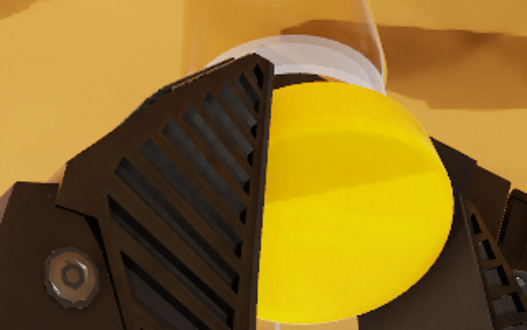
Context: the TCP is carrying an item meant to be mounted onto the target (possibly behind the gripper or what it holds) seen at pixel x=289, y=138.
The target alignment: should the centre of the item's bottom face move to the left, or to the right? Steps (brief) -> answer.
Leading end at (310, 184), target at (289, 138)
Gap along the axis ≈ 9.1 mm
Pushed straight on, it lands at (305, 143)
Its miss has a component of 15.4 px to the right
Scale that way ≈ 5.43 px/mm
Offset = 15.4 / 5.43 = 2.8 mm
Answer: Left
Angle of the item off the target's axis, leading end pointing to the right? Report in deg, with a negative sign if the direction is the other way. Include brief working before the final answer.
Leading end at (310, 184)
10 mm back along its center line: (320, 225)
If it were straight, that would be at (317, 235)
The difference has a component of 4.2 px to the right
At about 6.13 px/mm, that's 4.2 / 6.13 = 0.7 mm
Its tail end leans asin(0.7 / 10) = 4° that way, so its leading end points to the left
Answer: -4
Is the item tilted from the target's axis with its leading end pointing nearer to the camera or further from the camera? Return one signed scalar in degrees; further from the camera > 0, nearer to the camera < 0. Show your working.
If it were straight, the item would be seen about 55° from end-on
It's seen about 42° from end-on
Its tail end leans 55 - 42 = 13° nearer to the camera, so its leading end points further from the camera
Answer: 13
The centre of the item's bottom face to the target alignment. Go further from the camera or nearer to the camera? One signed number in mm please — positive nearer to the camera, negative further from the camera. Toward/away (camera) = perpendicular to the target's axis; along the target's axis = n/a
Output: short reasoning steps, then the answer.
Leading end at (310, 184), target at (289, 138)
Gap along the axis ≈ 9.1 mm
Pushed straight on, it lands at (305, 143)
Its miss has a component of 7.3 px further from the camera
Scale that way ≈ 3.45 px/mm
Offset = 7.3 / 3.45 = 2.1 mm
Answer: 2.1
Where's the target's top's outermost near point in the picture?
(279, 64)
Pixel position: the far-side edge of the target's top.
(297, 198)
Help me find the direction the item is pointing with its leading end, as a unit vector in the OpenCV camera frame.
[-0.11, -0.45, 0.89]
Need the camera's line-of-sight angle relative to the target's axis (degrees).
51
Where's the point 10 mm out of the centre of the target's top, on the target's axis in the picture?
(294, 183)
